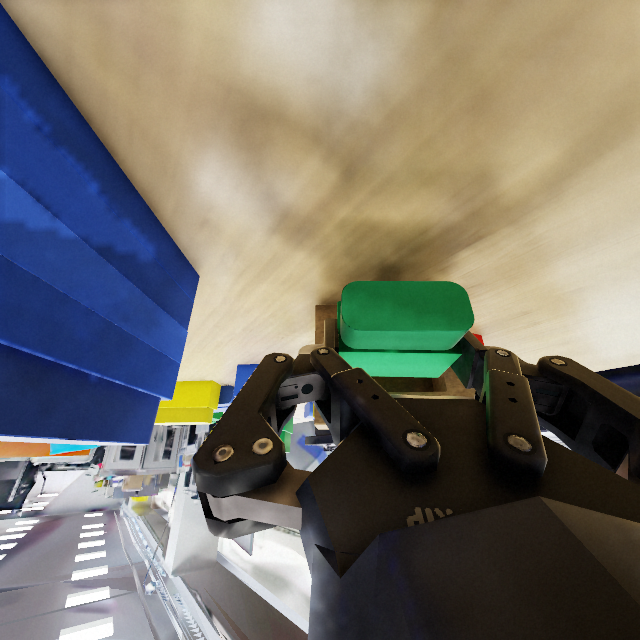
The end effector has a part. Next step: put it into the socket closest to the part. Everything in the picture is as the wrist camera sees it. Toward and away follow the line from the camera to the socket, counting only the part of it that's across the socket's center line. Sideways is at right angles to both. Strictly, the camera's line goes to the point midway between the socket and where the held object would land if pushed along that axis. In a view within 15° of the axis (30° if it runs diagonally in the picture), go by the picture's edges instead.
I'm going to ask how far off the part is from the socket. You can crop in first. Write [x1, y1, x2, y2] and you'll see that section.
[300, 230, 510, 440]
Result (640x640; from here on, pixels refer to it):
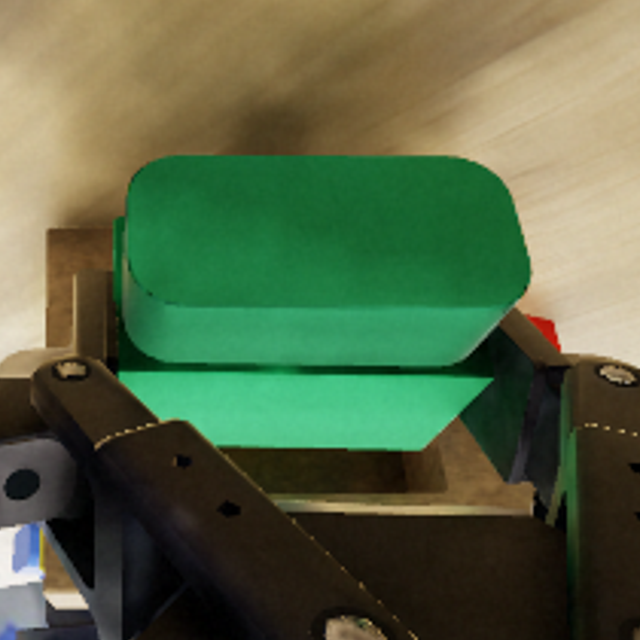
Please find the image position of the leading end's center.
[259, 375]
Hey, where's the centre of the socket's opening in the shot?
[278, 417]
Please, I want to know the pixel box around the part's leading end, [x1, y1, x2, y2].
[110, 308, 423, 450]
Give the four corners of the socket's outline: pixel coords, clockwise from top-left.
[125, 348], [418, 342], [448, 492], [130, 496]
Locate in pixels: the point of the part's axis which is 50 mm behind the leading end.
[310, 255]
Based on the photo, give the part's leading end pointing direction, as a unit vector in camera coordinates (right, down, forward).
[0.04, 0.50, 0.87]
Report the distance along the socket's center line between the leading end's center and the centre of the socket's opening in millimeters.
6.0 mm
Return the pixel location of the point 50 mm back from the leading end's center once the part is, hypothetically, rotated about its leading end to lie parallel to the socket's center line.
[306, 272]
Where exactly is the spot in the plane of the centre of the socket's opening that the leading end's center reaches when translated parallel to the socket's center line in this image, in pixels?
[255, 384]
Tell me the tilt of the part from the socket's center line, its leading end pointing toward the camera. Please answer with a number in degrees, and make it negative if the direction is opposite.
4
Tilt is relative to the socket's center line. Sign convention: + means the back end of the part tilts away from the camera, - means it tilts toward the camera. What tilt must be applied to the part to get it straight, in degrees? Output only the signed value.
-4
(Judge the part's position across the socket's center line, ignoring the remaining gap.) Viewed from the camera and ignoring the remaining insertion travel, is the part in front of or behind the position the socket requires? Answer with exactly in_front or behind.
behind
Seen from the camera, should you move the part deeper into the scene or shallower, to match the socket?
Shallower
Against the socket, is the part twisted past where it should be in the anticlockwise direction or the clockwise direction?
clockwise
